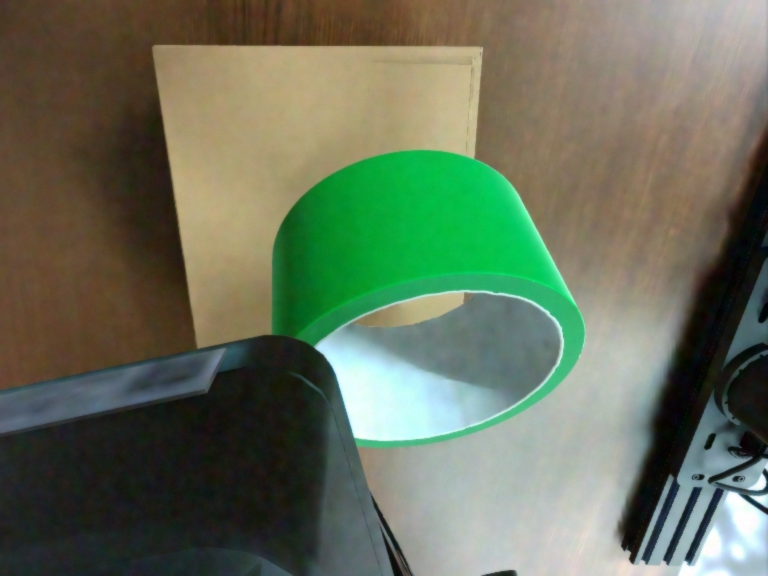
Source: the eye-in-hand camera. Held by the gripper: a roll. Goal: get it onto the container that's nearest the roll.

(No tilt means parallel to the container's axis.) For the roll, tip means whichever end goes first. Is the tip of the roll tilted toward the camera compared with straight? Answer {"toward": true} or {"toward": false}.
{"toward": true}
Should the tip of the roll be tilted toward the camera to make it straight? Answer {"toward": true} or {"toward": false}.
{"toward": false}
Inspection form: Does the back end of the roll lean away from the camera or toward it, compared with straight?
The back end leans 27° away from the camera.
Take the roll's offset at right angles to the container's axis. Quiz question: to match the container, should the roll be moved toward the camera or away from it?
Away from it
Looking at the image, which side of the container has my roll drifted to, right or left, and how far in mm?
Right, 30 mm
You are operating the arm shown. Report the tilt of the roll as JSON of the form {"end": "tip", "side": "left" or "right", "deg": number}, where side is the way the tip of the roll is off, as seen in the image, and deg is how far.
{"end": "tip", "side": "left", "deg": 5}
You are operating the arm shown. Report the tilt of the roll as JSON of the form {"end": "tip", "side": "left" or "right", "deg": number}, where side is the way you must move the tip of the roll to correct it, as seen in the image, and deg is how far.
{"end": "tip", "side": "right", "deg": 5}
